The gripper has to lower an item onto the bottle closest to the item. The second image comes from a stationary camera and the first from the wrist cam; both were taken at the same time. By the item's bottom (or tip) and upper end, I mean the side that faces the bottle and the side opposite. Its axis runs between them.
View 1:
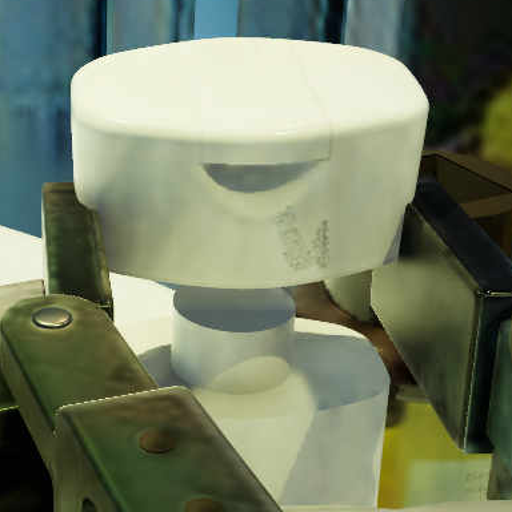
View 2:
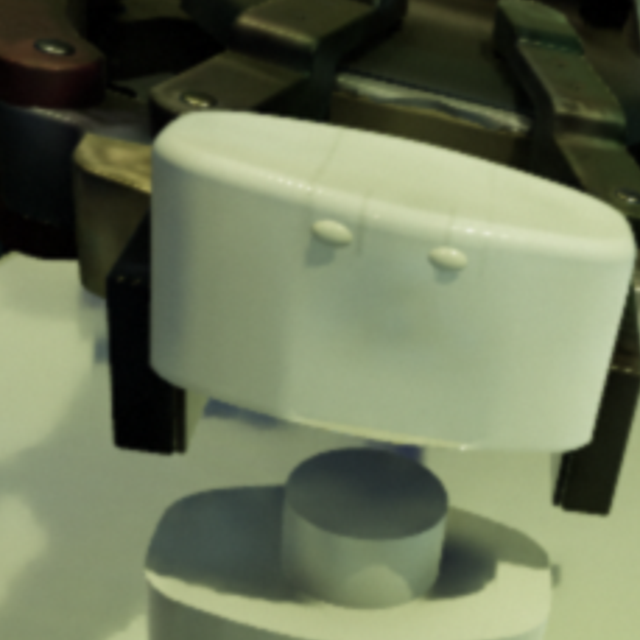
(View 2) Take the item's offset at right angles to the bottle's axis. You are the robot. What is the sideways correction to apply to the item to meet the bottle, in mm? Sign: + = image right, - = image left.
-0.6 mm
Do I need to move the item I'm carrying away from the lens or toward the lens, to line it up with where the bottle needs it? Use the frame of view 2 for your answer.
I need to move it toward the lens.
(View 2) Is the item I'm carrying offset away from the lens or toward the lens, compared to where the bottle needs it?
It's offset away from the lens.
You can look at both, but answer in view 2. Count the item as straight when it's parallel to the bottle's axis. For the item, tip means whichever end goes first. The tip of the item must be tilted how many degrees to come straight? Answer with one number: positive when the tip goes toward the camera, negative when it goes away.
-8°
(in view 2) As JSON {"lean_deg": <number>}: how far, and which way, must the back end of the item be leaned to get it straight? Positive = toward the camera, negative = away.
{"lean_deg": 8}
